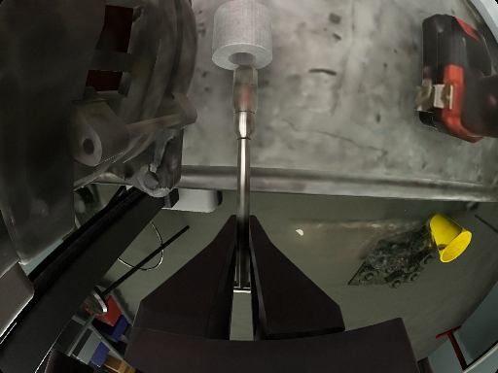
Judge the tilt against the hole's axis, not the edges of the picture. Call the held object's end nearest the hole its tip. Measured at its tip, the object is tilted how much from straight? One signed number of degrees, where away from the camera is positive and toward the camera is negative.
+8°
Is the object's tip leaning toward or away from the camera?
It's leaning away from the camera.
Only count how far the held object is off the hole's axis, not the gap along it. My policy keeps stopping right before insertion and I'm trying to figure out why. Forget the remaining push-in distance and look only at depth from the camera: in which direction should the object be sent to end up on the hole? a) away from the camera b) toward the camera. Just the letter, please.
b
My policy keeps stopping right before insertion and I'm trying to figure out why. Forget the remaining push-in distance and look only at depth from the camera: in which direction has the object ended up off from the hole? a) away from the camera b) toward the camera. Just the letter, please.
a
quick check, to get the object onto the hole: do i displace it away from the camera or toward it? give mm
toward the camera, 14.6 mm
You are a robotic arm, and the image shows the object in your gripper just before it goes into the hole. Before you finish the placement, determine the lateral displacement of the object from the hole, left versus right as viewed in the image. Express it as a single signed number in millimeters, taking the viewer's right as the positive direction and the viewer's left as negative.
+2.1 mm
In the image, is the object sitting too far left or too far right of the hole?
Right
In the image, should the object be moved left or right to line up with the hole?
Left
